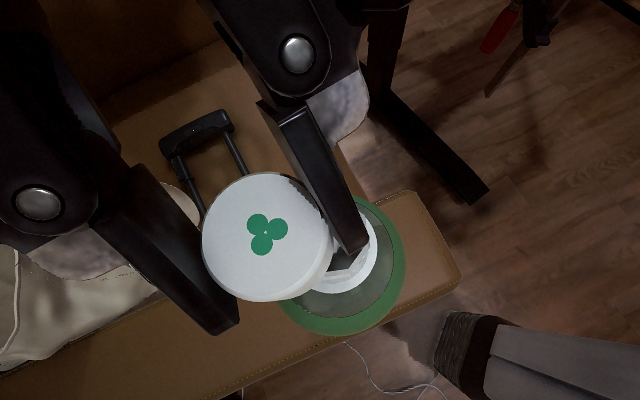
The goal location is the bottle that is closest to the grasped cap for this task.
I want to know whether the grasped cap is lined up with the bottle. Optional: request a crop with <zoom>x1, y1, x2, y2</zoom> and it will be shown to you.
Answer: <zoom>170, 120, 430, 380</zoom>
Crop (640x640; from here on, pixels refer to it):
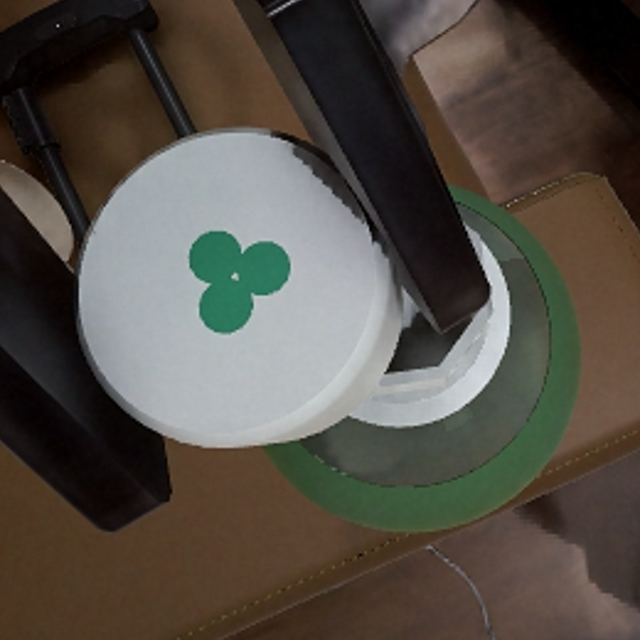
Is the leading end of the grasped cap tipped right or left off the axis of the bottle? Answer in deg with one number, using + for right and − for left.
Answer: +1
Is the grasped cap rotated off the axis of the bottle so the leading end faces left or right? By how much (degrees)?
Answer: right, 1°
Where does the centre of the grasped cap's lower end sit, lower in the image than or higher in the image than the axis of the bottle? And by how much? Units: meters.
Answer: lower, 0.003 m
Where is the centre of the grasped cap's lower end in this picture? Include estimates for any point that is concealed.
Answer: x=272, y=305
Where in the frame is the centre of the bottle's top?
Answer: x=392, y=286
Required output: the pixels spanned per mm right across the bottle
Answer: 8.3
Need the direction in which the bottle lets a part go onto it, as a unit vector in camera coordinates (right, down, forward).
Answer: [0.08, 0.30, 0.95]
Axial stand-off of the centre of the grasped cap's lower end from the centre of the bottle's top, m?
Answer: Can't tell exactly from nearly end-on: probably 0.003 to 0.014 m. A look from the side would settle it.
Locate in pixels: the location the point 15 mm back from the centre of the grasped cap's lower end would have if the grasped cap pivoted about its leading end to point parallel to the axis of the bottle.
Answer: x=239, y=280
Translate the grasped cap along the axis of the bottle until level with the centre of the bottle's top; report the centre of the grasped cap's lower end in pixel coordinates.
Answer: x=280, y=311
